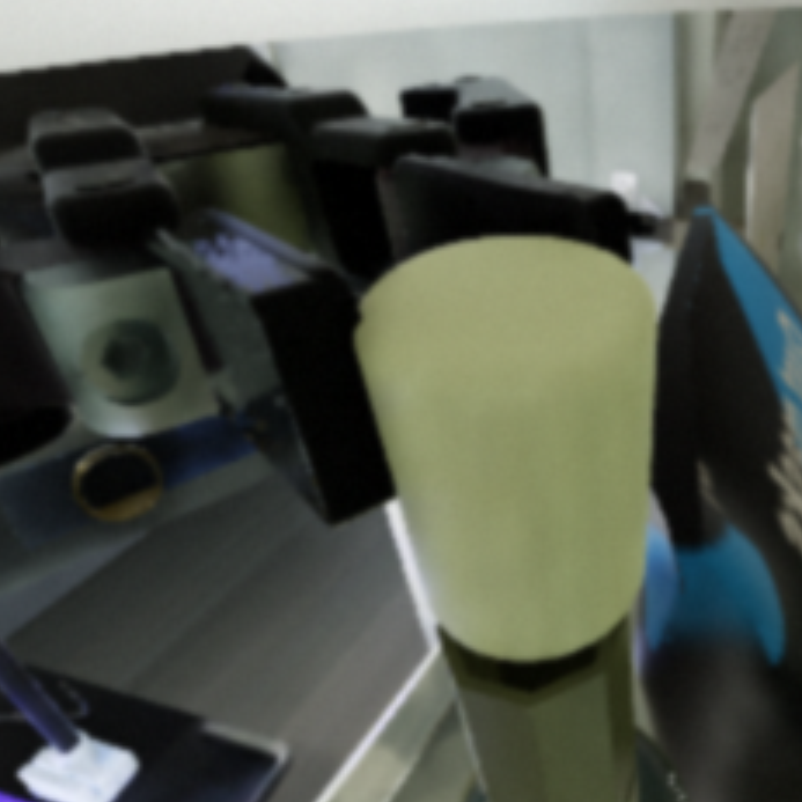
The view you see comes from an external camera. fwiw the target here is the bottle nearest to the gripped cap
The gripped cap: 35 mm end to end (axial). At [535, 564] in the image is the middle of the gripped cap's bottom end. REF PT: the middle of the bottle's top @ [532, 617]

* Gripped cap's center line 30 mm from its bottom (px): [515, 336]
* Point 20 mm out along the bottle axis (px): [507, 476]
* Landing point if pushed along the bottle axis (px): [538, 582]
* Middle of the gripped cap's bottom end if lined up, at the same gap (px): [528, 599]
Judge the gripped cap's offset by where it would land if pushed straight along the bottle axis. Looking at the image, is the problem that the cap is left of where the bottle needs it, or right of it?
It's right of it.
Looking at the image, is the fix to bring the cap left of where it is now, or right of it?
The fix is to bring it left.
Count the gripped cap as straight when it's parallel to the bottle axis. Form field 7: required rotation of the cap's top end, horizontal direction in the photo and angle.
Left, 3°
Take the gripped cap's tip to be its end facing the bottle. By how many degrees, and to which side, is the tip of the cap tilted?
3° to the left
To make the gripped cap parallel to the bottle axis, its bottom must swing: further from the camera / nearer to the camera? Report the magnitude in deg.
Nearer, 4 degrees
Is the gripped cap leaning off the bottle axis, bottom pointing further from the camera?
Yes
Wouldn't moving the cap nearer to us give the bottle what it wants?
Yes
